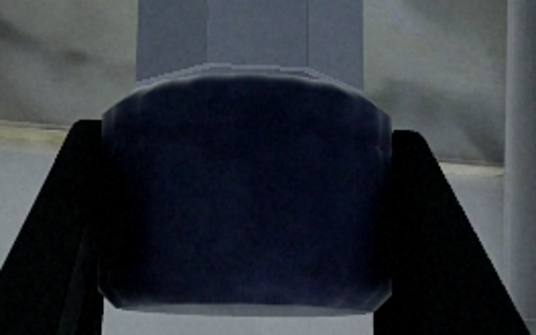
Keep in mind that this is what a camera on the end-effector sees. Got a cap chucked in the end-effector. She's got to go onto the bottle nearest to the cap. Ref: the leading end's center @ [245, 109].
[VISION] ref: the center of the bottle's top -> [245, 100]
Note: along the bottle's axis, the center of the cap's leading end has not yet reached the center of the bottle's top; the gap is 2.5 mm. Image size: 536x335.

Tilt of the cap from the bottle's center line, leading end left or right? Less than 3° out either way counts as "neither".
neither
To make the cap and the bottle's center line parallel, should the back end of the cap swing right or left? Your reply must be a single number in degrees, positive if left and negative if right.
0
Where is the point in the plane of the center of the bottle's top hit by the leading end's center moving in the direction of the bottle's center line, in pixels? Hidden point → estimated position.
[246, 90]
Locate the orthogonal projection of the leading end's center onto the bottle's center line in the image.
[245, 119]
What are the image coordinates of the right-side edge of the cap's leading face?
[385, 111]
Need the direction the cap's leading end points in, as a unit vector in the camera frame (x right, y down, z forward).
[0.02, -0.98, 0.19]
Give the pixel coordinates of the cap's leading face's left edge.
[107, 108]
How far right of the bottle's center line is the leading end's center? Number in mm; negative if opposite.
+0.1
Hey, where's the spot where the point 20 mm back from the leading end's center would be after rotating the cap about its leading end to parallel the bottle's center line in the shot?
[242, 276]
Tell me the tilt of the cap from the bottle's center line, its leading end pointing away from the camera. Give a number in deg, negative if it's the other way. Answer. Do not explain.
-1
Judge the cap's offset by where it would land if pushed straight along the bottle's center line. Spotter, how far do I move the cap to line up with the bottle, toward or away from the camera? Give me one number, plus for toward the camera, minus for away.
-4.3 mm
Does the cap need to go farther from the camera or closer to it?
Farther from the camera, by 4.3 mm.
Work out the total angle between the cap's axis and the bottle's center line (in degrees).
1°
